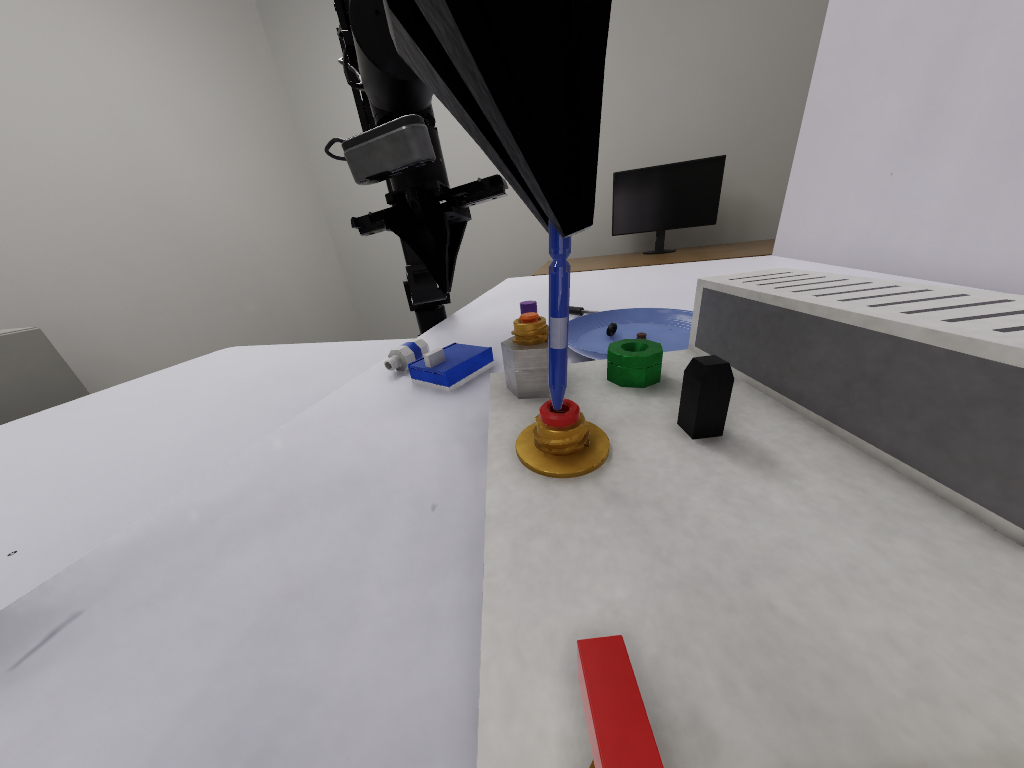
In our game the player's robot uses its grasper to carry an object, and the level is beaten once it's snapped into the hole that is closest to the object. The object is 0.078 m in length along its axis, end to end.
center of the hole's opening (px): (559, 406)
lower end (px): (557, 408)
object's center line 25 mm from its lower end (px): (558, 353)
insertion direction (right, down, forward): [0.11, 0.90, 0.43]
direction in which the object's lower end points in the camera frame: [0.04, 0.91, 0.41]
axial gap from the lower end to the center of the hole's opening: 2.2 mm
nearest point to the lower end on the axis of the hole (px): (558, 402)
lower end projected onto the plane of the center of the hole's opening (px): (557, 413)
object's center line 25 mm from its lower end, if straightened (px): (554, 354)
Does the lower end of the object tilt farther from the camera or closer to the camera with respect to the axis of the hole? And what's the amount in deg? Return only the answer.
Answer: 1.7 deg closer
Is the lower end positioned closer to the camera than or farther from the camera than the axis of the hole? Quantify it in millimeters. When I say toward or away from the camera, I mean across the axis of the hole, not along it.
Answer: 5.3 mm closer
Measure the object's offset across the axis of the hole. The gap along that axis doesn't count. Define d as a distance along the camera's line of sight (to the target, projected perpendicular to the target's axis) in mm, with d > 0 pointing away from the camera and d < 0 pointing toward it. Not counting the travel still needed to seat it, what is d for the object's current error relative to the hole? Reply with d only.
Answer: -5.3
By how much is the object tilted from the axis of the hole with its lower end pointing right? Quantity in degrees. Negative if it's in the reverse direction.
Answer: -3.7
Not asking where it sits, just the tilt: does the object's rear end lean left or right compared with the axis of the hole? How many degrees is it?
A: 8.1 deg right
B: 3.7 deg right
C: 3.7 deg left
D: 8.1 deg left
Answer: B
